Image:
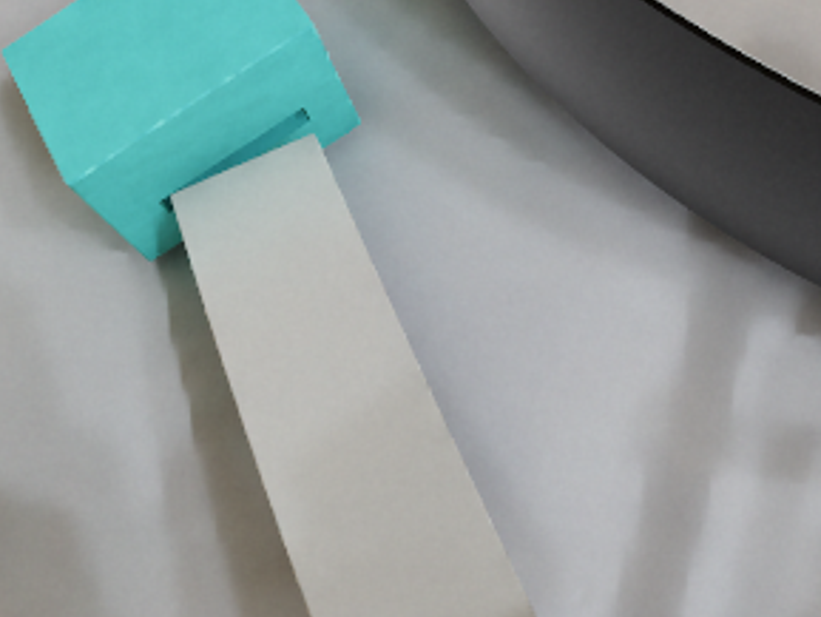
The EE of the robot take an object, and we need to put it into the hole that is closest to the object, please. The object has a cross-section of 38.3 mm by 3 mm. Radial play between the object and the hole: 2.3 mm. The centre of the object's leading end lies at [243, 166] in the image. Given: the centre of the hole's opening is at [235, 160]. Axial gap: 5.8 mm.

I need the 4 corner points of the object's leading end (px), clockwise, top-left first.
[168, 192], [314, 131], [317, 140], [172, 200]
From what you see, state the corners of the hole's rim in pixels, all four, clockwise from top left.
[158, 202], [303, 107], [311, 120], [168, 213]
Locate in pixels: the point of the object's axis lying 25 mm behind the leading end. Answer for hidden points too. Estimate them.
[269, 237]
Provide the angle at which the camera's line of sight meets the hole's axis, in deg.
59
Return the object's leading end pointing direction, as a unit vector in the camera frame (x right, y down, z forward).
[-0.38, -0.68, 0.62]
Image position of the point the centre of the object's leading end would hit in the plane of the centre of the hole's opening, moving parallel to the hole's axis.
[232, 148]
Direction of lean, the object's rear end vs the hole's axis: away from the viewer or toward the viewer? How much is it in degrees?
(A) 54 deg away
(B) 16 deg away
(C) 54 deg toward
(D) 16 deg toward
D
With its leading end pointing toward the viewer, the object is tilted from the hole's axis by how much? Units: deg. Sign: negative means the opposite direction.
-16
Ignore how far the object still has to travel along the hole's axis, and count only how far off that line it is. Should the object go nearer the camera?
No
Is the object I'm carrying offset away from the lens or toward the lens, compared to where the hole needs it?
It's offset toward the lens.
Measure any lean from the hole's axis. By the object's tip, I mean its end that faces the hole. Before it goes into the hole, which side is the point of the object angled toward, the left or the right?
It's angled toward the right.
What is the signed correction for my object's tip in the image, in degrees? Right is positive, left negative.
-8°
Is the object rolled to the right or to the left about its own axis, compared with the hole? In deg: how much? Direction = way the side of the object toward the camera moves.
7 deg right
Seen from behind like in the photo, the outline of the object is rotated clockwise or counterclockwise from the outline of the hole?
clockwise
